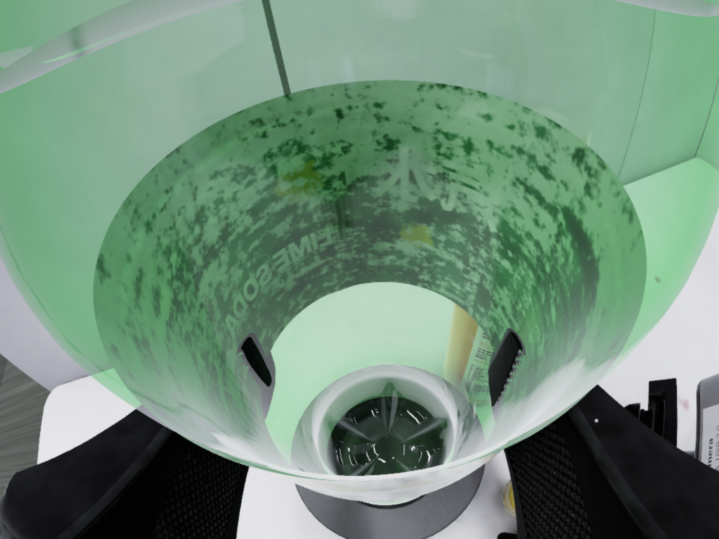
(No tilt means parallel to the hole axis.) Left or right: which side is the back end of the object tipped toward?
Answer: Right
